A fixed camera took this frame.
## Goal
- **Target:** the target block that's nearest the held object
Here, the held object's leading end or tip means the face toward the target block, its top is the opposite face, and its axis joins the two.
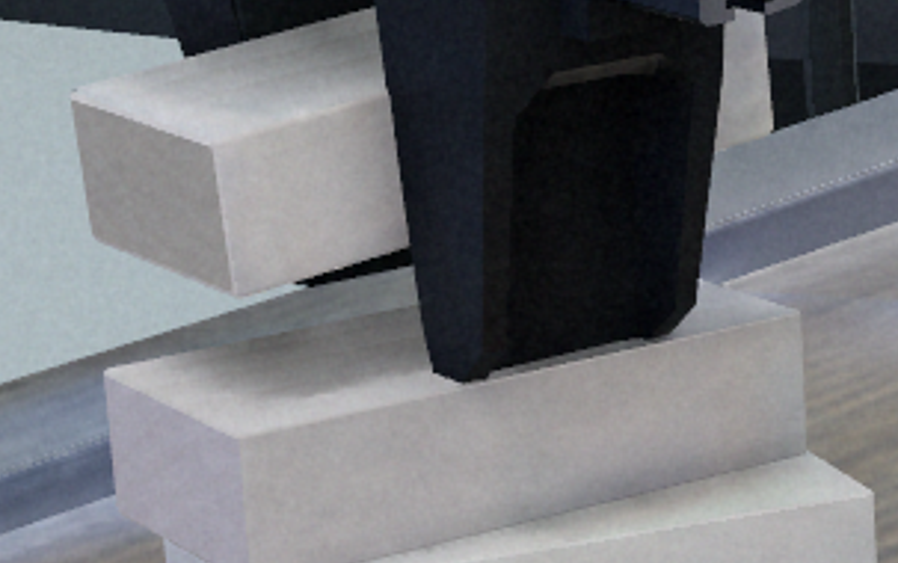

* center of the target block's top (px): (452, 339)
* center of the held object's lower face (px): (435, 188)
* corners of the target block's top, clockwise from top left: (97, 368), (636, 255), (807, 310), (238, 436)
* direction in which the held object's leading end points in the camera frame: [0.13, 0.93, 0.33]
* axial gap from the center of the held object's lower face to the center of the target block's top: 13.2 mm
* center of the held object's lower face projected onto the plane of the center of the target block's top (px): (445, 321)
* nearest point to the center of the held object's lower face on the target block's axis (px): (443, 204)

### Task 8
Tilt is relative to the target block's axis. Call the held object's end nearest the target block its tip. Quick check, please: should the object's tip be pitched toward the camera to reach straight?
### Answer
Yes

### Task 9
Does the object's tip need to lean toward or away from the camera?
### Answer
It needs to lean toward the camera.

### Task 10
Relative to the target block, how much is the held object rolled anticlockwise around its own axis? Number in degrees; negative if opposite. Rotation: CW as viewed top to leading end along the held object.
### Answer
+3

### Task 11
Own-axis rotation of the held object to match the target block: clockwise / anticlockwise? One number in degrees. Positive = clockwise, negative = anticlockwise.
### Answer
+3

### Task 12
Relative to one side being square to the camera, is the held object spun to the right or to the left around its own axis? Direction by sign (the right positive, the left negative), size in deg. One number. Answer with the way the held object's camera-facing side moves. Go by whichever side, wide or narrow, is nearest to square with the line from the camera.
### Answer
+31

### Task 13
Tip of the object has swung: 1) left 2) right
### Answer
2

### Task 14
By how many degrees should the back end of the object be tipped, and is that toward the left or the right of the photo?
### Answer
3°, toward the right.

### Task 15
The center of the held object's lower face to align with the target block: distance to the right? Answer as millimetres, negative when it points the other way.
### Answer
+0.6

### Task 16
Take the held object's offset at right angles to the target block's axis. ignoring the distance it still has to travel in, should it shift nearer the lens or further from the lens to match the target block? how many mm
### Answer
nearer the lens, 7.1 mm
